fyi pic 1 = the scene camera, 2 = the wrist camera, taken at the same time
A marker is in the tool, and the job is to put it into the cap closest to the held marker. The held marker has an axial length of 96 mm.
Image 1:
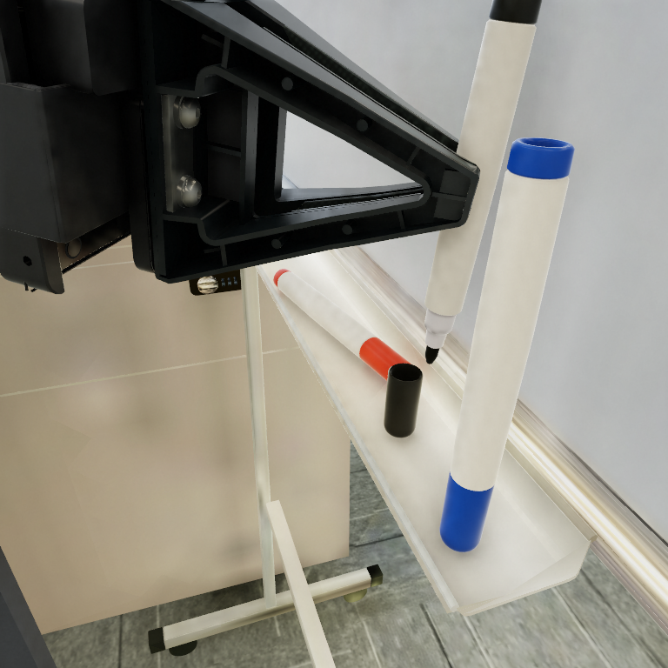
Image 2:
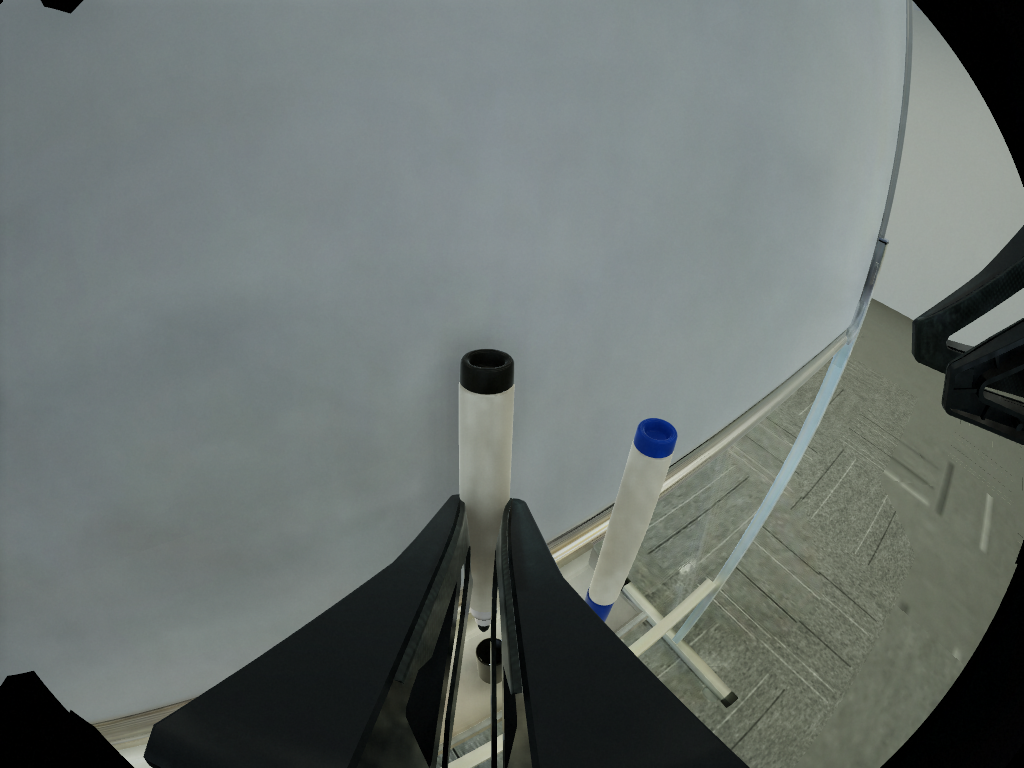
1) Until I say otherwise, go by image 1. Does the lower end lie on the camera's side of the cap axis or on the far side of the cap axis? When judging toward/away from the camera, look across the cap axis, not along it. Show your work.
Image 1: lower end at (429, 363), cap at (405, 372)
Image 2: lower end at (483, 630), cap at (492, 651)
Let g be the gap along the axis, d the offset away from image 1's camera, and s the offset to the right in image 1
s ≈ 6.8 mm
In image 1 it looks 3.4 mm out along the axis: 0.83 g + 0.56 d - 0.01 s = 3.4
In image 2 it looks -2.9 mm across the axis (right is positive): -1.0 d - 0.07 s = -2.9
Solving: g = 2.5 mm, d = 2.4 mm
Final answer: far side

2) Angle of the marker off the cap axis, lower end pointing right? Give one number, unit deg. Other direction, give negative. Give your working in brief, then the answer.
Lower end at (429, 363)
50 mm back along its center line: (467, 205)
If it were straight, that would be at (447, 202)
The difference has a component of 20.1 px right
At about 3.96 px/mm, that's 20.1 / 3.96 = 5.1 mm
Its tail end leans asin(5.1 / 50) = 6° that way, so its lower end points left
Final answer: -6

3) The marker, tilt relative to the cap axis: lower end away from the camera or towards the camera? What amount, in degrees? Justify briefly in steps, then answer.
If it were straight, the marker would be seen about 57° from end-on
It's seen about 56° from end-on
Its tail end leans 57 - 56 = 1° towards the camera, so its lower end points away from the camera
Final answer: away, 1 degree
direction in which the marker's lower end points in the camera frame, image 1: [-0.10, 0.84, 0.54]
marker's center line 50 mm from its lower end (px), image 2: (484, 531)
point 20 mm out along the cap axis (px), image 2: (492, 627)
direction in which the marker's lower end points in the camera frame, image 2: [-0.05, 0.88, 0.48]
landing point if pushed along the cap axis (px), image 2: (483, 633)
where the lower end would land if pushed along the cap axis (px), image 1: (428, 370)

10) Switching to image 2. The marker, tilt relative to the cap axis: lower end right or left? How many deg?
left, 1 degree

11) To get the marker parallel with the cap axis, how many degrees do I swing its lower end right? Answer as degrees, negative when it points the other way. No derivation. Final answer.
+1
